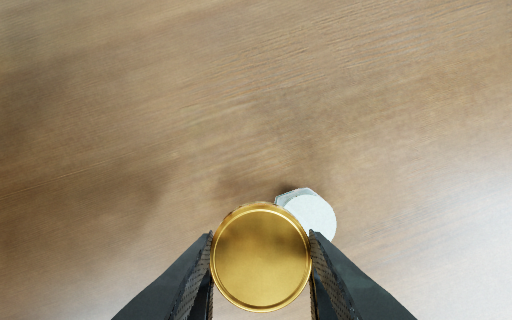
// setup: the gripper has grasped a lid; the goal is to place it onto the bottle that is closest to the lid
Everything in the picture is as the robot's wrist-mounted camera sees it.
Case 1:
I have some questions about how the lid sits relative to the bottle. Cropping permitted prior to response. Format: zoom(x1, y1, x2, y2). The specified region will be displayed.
zoom(130, 90, 360, 320)
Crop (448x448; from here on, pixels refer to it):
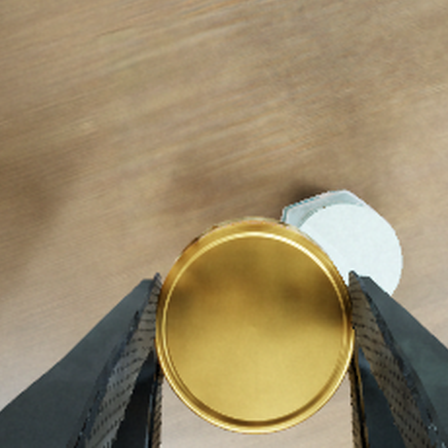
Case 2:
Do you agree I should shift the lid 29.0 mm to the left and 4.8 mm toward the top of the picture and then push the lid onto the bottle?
Not yet. That move goes the wrong way. Move the lid 29.0 mm to the right and 4.8 mm toward the top of the picture. Then push it straight on.
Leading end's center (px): [253, 311]
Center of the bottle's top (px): [347, 259]
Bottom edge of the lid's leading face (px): [254, 410]
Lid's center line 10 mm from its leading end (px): [254, 324]
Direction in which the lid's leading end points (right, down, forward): [0.01, 0.12, 0.99]
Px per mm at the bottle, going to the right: 3.2
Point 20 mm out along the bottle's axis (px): [361, 269]
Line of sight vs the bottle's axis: 13°
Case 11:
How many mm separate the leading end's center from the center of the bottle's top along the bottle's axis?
Can't tell exactly when looking along the axis: about 39 to 55 mm. A look from the side would settle it.
